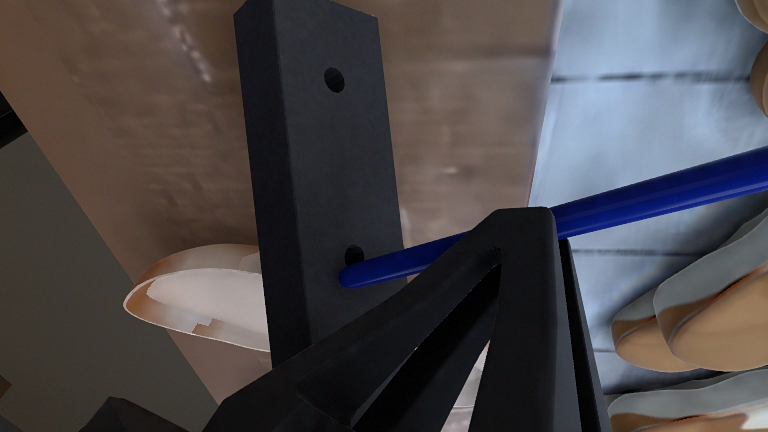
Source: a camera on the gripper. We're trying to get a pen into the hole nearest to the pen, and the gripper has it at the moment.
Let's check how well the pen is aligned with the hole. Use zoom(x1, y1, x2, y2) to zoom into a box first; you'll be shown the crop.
zoom(320, 240, 450, 370)
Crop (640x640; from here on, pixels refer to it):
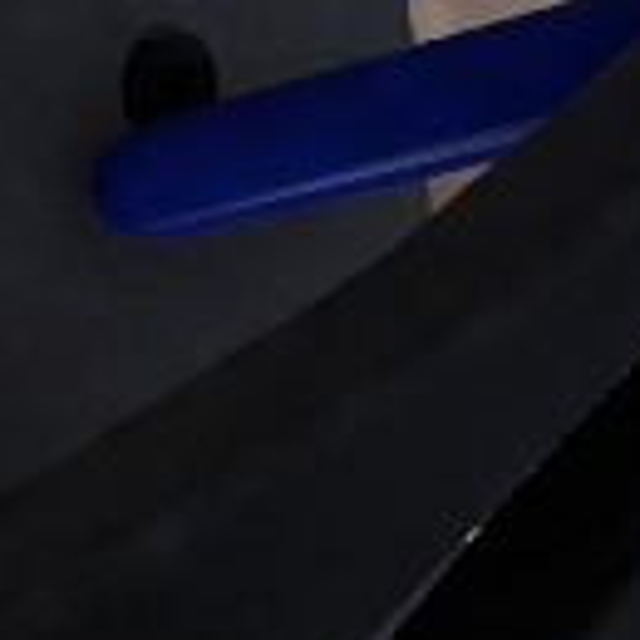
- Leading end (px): (121, 190)
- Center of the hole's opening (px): (170, 86)
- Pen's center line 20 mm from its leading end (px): (364, 126)
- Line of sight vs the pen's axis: 49°
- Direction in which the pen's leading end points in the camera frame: [-0.79, 0.28, 0.55]
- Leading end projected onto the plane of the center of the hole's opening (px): (92, 189)
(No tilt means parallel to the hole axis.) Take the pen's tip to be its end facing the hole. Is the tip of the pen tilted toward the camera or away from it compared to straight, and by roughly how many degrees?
Toward the camera, 10°
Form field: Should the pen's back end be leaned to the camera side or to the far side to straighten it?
The back end should be leaned 10° to the camera side.
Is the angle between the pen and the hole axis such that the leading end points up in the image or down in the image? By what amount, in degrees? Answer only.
12° down
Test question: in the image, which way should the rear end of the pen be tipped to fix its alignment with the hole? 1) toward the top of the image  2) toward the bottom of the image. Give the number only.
2
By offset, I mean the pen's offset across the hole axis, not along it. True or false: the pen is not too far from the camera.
True
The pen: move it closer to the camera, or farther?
Farther
